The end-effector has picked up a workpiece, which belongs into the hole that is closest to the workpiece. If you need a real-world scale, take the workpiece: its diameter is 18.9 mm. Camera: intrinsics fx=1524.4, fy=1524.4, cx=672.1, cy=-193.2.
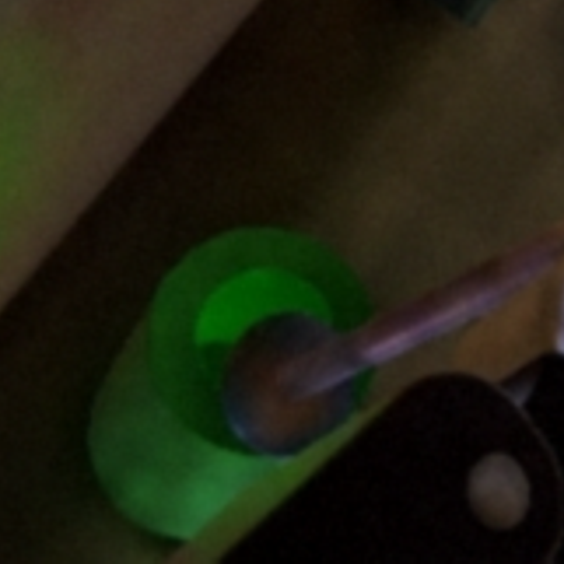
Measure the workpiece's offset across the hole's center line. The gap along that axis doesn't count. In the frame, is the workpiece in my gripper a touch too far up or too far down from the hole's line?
down
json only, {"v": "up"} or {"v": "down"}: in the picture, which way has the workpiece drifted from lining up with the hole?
{"v": "down"}
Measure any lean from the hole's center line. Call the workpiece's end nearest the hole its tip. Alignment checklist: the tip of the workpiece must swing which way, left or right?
right
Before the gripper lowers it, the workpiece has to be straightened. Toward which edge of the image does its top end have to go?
Left
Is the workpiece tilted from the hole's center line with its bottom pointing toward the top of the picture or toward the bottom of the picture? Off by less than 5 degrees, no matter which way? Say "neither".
Up
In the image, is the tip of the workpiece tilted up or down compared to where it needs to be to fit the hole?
up
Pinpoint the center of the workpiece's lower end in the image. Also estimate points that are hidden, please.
[286, 384]
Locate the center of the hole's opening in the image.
[267, 337]
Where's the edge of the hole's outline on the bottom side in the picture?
[254, 408]
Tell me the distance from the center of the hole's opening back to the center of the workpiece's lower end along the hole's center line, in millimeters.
4
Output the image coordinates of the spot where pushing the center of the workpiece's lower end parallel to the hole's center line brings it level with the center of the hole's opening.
[277, 395]
